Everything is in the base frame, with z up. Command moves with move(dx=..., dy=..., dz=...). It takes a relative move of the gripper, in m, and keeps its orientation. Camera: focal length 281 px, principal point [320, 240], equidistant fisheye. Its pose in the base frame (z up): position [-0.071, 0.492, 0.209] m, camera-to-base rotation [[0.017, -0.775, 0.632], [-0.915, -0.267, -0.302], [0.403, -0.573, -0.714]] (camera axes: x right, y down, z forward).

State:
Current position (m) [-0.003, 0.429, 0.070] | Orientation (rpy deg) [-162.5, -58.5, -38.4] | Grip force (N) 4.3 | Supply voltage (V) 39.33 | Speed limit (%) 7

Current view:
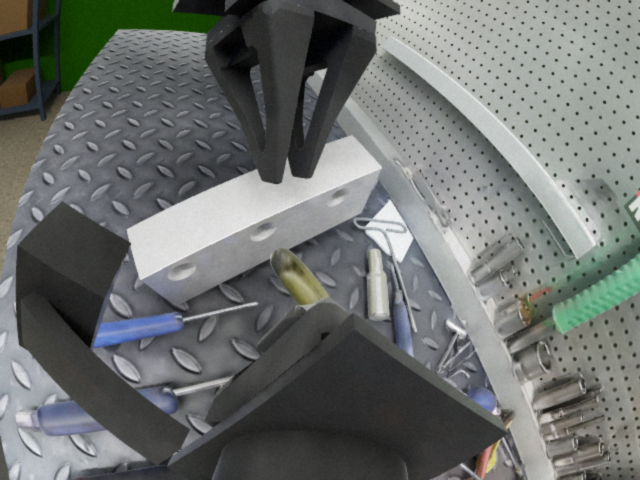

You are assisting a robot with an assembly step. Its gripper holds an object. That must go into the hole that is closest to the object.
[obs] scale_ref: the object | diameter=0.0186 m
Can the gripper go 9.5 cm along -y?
move(dx=0.000, dy=-0.095, dz=0.000)
